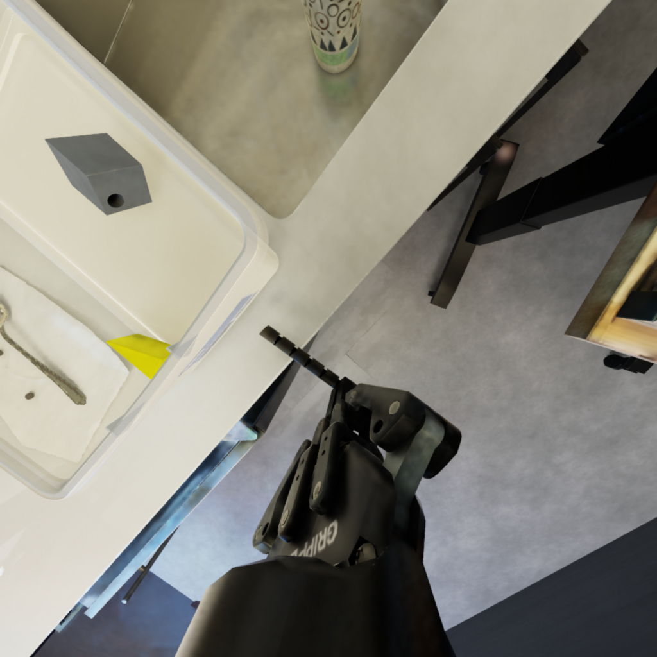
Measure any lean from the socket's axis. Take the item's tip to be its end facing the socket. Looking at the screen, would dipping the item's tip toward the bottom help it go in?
No
